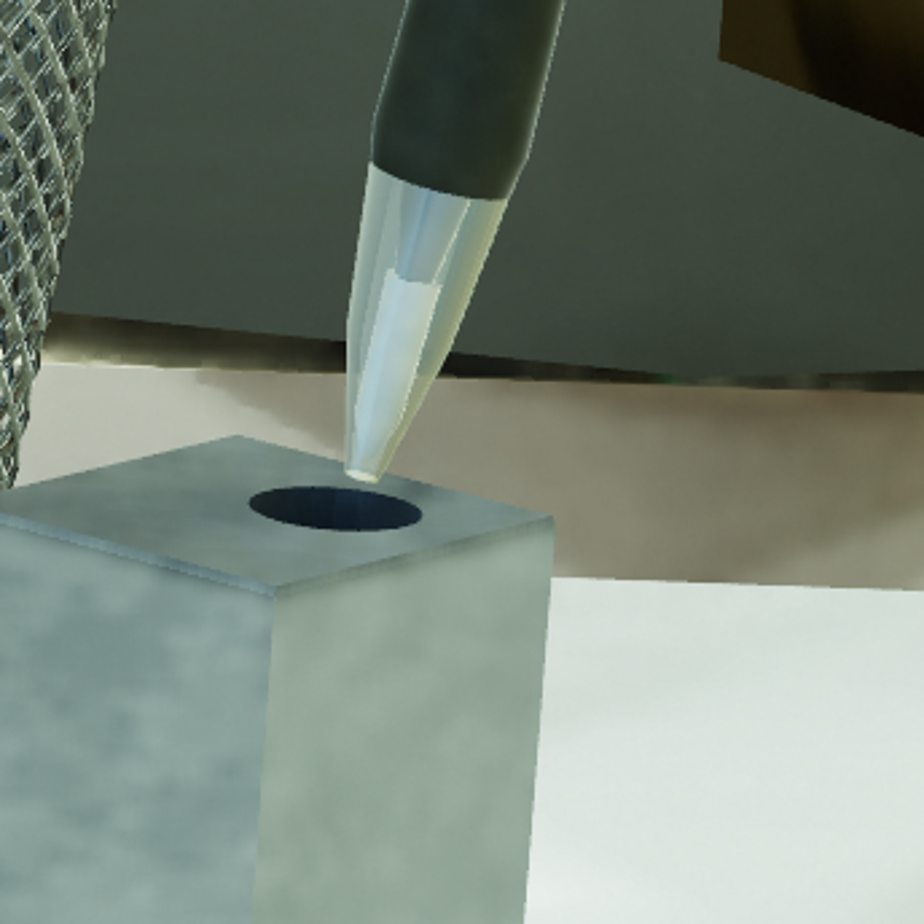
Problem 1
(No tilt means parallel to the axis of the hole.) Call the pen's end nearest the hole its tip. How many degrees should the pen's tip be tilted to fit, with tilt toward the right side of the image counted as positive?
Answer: 10°

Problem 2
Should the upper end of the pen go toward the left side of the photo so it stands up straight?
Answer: Yes

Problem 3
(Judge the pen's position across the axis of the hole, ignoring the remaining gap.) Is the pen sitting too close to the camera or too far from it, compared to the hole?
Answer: Too far

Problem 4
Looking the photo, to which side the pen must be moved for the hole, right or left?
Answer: Left
